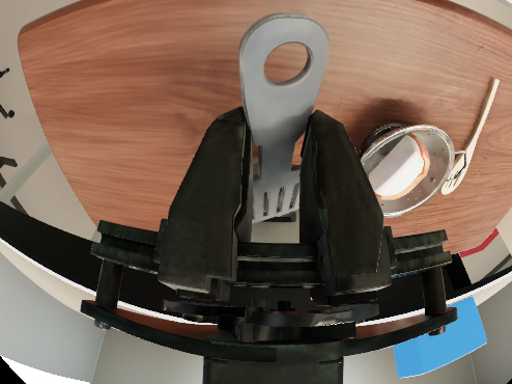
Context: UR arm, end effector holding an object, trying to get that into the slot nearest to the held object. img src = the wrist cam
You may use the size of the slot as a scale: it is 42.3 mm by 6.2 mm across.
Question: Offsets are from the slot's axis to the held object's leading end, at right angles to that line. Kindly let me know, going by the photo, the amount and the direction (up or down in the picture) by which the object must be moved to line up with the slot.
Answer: Up, 1 mm
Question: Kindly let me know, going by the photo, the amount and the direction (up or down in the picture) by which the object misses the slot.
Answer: Down, 1 mm
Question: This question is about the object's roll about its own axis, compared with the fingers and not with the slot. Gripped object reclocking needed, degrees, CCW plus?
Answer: -20°
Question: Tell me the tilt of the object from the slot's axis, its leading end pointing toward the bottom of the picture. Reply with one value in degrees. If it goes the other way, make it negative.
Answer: 19
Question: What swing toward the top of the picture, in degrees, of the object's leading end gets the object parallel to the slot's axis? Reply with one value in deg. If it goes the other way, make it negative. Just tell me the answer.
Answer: 19
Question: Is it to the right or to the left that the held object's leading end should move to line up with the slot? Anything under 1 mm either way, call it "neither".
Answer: Left
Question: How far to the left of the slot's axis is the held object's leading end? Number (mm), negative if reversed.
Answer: -7
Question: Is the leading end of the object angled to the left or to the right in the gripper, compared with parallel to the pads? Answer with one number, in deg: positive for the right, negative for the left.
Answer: -1
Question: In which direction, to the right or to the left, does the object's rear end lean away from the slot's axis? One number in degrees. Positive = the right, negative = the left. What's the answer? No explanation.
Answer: 2
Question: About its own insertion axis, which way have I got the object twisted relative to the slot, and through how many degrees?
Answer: Counterclockwise, through 20 degrees.
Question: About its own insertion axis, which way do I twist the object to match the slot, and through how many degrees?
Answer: Clockwise, through 20 degrees.
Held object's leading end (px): (270, 216)
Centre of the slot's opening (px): (257, 215)
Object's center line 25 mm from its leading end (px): (273, 192)
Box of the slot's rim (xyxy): [219, 208, 296, 222]
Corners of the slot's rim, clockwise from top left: (220, 208), (296, 211), (296, 222), (219, 219)
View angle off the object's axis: 25°
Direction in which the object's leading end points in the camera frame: [-0.03, 0.69, 0.72]
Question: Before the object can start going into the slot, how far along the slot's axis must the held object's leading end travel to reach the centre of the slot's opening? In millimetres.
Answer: Can't tell exactly when looking along the axis: probably 0 to 10 mm. A look from the side would settle it.
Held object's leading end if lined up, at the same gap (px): (257, 214)
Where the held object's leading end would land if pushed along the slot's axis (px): (270, 217)
